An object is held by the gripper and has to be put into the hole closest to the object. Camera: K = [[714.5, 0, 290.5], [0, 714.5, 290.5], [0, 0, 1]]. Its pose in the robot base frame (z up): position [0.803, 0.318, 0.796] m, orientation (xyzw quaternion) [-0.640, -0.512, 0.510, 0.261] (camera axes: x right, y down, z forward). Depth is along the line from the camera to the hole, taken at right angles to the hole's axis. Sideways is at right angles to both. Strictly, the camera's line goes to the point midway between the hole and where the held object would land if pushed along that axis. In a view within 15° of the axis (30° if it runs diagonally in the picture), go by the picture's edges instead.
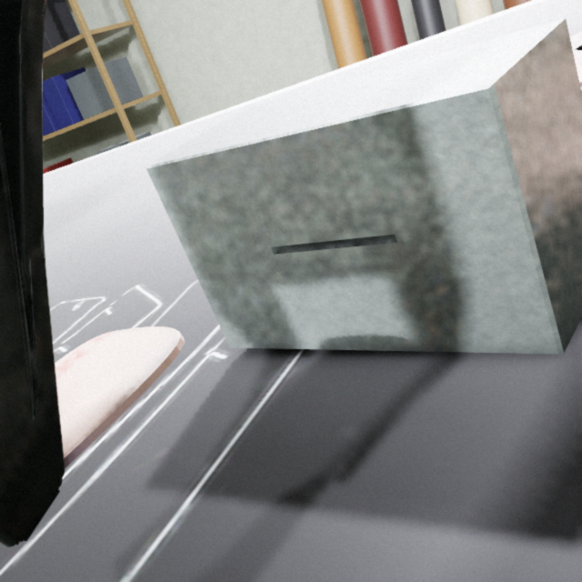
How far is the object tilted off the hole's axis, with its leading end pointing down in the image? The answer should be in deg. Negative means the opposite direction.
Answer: -5
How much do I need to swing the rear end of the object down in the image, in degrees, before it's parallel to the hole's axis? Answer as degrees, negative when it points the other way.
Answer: -5
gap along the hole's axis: 64 mm
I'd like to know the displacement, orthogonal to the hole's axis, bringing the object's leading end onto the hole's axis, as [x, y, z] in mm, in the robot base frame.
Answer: [1.6, 2.4, -14.2]
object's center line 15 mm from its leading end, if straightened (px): (88, 372)
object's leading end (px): (140, 330)
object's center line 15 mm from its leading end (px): (91, 377)
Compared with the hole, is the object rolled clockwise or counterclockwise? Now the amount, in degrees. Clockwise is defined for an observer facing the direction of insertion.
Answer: 4 degrees counterclockwise
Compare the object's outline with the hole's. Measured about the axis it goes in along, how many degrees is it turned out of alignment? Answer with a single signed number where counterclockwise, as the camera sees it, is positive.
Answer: +4 degrees
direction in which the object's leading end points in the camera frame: [0.50, -0.58, 0.64]
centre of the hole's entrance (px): (329, 245)
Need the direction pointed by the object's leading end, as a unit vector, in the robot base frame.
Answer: [-0.84, 0.54, 0.08]
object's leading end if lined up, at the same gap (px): (179, 385)
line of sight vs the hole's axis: 43 degrees
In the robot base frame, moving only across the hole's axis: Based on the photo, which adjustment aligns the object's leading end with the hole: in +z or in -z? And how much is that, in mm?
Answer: 14 mm -z
